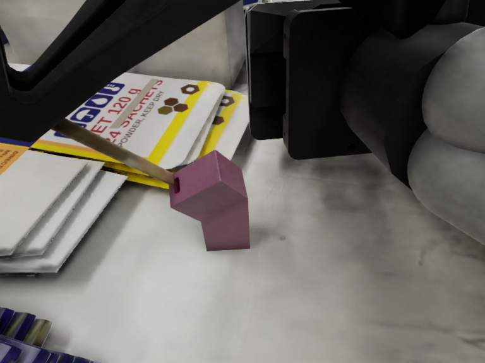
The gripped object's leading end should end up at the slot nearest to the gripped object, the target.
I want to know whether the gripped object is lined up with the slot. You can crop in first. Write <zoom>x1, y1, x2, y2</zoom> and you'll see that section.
<zoom>90, 120, 190, 220</zoom>
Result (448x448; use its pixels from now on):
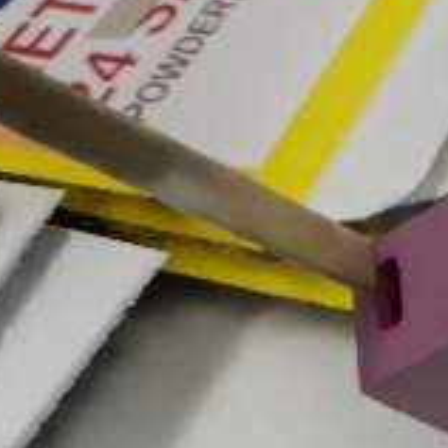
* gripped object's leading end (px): x=365, y=266
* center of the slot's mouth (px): x=388, y=293
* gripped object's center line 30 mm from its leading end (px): x=103, y=138
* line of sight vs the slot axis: 50°
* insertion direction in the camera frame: [0.54, 0.38, 0.75]
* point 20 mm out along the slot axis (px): x=224, y=204
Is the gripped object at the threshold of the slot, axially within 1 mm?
yes
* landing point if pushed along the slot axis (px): x=370, y=269
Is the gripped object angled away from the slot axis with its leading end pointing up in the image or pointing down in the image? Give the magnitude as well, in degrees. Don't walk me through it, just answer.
up, 2°
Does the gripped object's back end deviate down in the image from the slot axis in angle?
yes
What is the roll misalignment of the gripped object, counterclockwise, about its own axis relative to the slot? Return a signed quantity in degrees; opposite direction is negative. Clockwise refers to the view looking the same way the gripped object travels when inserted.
1
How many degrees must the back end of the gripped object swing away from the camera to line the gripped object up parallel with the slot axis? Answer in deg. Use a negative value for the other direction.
2
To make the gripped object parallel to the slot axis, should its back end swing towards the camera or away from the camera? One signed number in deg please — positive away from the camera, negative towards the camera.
2
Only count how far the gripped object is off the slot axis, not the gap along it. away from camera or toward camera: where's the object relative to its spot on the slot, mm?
away from camera, 4 mm
